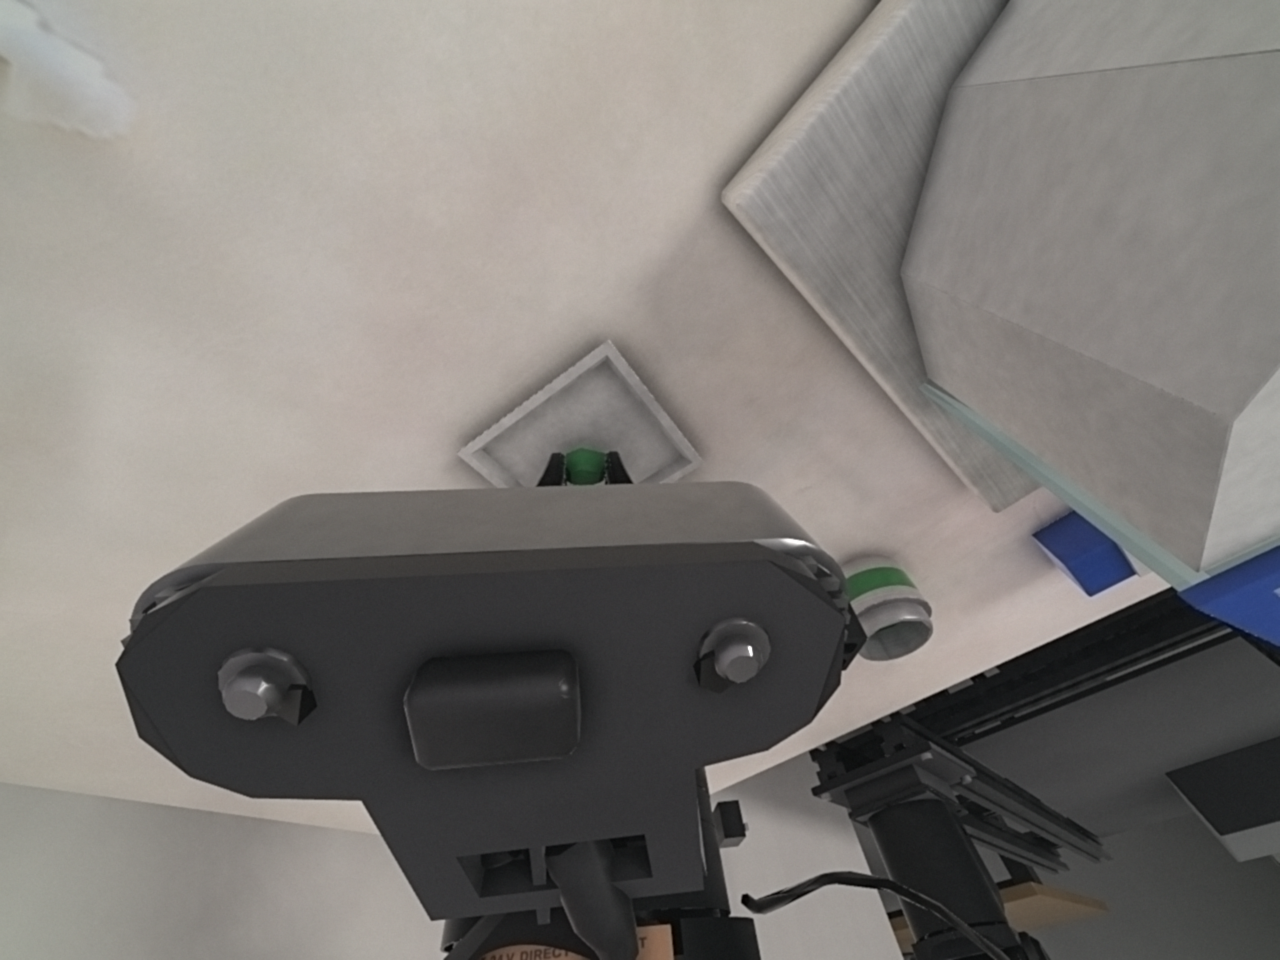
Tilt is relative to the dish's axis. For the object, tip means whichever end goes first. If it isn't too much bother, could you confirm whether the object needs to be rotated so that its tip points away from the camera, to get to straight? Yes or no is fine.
Yes

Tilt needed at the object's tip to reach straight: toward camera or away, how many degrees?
Away, 4.6°

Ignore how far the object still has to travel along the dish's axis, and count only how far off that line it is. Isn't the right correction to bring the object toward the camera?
No

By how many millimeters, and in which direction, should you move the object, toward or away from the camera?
3.1 mm away from the camera
